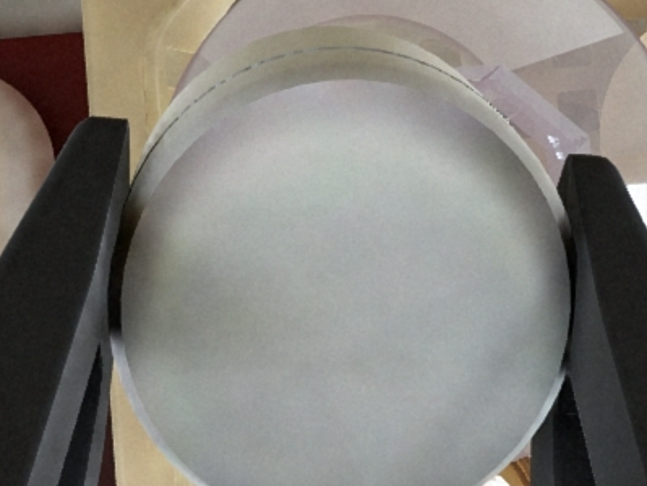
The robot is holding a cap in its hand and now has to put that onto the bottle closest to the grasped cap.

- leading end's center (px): (329, 226)
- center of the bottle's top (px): (460, 206)
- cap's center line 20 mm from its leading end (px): (341, 281)
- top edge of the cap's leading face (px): (332, 25)
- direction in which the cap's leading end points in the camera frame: [-0.10, 0.00, 1.00]
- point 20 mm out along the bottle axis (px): (481, 207)
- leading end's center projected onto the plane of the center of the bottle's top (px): (328, 223)
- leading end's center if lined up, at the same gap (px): (479, 207)

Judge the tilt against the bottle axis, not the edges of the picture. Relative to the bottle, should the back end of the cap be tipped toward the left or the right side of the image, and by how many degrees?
Toward the left side, 2 degrees

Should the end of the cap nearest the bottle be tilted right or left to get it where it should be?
right

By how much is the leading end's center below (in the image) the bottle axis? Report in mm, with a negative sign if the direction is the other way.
2

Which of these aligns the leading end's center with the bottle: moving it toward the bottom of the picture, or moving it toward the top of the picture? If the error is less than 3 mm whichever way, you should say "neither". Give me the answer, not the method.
neither

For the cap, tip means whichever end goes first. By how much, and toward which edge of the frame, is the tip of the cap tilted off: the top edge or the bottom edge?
10° toward the top edge
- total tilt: 10°
